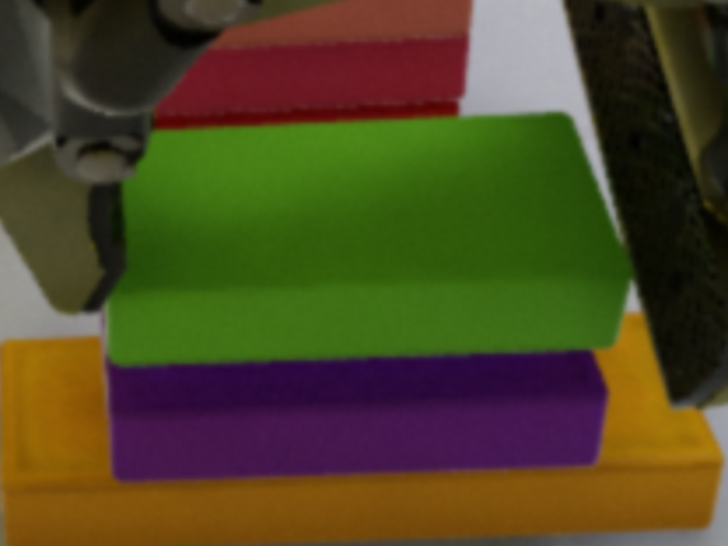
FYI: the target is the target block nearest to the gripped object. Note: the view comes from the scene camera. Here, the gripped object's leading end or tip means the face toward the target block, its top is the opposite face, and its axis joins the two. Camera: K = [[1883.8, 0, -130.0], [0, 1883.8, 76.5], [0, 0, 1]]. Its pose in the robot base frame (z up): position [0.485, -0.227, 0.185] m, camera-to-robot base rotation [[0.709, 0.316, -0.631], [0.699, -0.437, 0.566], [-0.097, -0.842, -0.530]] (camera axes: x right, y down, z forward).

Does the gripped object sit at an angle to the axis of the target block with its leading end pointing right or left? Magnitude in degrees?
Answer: Left, 1.9 degrees
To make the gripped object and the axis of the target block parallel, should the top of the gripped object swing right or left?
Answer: Left
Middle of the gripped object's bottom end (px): (341, 273)
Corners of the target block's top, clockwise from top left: (95, 260), (552, 240), (616, 393), (107, 412)
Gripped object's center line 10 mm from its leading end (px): (346, 215)
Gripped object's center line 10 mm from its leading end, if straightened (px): (344, 208)
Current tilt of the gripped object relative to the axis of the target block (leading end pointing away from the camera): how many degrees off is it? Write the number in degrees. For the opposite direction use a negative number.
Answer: 6.6
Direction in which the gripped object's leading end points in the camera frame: [0.09, 0.77, 0.63]
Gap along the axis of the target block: 8.2 mm
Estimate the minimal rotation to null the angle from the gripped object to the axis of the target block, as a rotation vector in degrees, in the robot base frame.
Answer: [-5, -5, 0]
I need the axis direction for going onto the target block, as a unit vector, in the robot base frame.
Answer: [0.00, 0.00, -1.00]
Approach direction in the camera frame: [0.10, 0.84, 0.53]
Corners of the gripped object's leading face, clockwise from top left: (94, 202), (557, 182), (619, 353), (108, 370)
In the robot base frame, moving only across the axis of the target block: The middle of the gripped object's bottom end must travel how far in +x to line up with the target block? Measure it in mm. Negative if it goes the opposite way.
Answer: -0.1
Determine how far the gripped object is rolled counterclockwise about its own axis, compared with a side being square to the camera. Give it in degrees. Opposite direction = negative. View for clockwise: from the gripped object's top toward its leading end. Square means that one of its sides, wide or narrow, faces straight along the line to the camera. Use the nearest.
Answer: 12.5
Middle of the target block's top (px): (338, 323)
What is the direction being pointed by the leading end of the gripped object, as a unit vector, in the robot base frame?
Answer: [-0.09, 0.08, -0.99]
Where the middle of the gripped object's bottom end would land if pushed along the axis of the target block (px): (339, 323)
